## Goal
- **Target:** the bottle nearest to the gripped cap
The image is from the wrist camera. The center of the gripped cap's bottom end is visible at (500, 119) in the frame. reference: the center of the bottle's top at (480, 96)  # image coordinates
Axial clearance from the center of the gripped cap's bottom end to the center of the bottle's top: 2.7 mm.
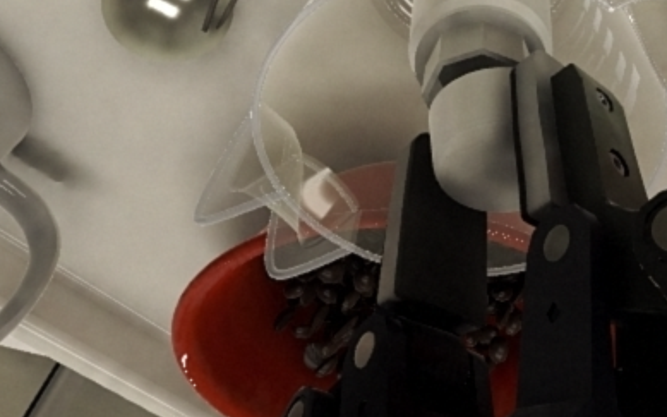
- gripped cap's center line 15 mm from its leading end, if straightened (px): (502, 169)
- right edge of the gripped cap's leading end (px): (571, 116)
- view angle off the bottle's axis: 39°
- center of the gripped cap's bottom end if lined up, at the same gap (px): (480, 104)
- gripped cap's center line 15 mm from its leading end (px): (503, 175)
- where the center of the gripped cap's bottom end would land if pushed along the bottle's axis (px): (500, 111)
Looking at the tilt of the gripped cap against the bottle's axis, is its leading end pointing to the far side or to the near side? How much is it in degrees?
near side, 8°
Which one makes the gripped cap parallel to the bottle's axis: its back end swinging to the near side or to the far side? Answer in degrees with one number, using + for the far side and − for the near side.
-8
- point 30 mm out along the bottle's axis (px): (479, 203)
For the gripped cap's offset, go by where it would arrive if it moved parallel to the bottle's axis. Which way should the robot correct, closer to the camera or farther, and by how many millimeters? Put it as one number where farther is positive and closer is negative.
-4.3 mm
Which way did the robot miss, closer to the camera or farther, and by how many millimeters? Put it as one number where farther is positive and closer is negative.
+4.3 mm
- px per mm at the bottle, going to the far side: 3.5
